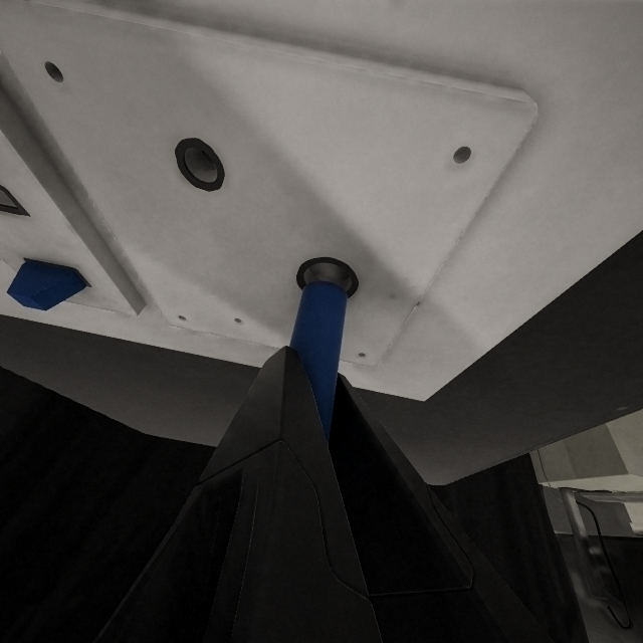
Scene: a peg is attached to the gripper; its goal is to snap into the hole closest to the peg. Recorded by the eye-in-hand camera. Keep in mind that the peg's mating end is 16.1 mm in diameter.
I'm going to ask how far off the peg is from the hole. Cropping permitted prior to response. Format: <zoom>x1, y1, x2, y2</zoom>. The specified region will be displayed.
<zoom>240, 240, 430, 430</zoom>
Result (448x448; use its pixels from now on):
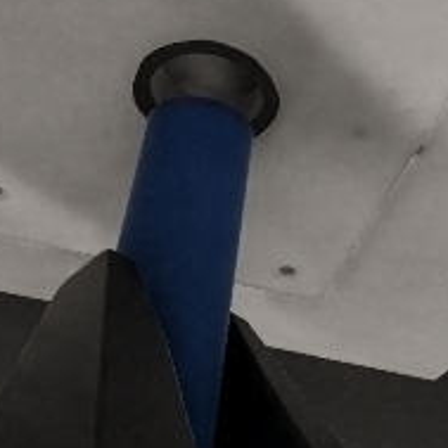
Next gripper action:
Tilt the peg's tail end 6° toward the camera, pivoting on its leading end. Shift the peg 2 mm toward the camera. Then guide it straight in.
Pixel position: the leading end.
(200, 127)
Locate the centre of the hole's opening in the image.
(205, 97)
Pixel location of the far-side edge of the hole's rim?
(197, 135)
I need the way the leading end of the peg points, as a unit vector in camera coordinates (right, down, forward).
[0.16, -0.85, 0.50]
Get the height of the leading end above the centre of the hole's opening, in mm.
4 mm
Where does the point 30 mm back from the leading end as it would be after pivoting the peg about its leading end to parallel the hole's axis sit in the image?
(161, 308)
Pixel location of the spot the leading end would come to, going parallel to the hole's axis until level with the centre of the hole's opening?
(204, 108)
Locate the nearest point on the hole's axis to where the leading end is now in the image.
(201, 117)
